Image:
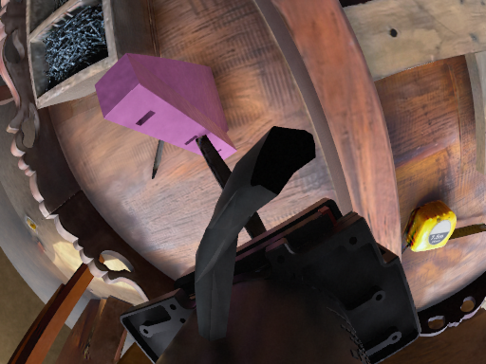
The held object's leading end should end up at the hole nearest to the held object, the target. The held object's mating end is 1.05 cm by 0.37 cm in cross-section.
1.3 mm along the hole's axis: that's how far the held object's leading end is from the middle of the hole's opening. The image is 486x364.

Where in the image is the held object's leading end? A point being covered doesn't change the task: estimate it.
(200, 137)
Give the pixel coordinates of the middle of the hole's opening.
(191, 140)
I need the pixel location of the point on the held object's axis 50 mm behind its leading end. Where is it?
(234, 194)
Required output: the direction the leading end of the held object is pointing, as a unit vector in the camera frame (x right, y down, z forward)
[-0.52, -0.84, 0.16]
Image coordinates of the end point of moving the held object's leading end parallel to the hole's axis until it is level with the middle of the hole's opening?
(199, 136)
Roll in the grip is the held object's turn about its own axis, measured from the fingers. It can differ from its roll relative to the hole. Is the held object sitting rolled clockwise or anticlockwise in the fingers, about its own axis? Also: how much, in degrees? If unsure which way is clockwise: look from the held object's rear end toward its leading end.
Hard to tell from this view: probably between 43 deg clockwise and 9 deg clockwise. A closer look or another angle would help.
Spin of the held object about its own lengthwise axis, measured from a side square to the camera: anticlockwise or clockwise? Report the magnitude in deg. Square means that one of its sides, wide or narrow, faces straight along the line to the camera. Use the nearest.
Can't tell exactly from this view: probably between 16 deg clockwise and 18 deg anticlockwise. I'd look again from closer, or from another side.
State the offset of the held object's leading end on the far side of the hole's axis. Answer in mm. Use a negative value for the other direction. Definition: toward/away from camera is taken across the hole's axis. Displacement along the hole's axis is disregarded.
2
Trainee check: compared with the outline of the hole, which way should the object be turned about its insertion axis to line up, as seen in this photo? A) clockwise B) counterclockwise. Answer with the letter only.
B
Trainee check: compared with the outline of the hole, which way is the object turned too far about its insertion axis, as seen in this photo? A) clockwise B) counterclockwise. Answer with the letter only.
A
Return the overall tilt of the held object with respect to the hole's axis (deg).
0 deg
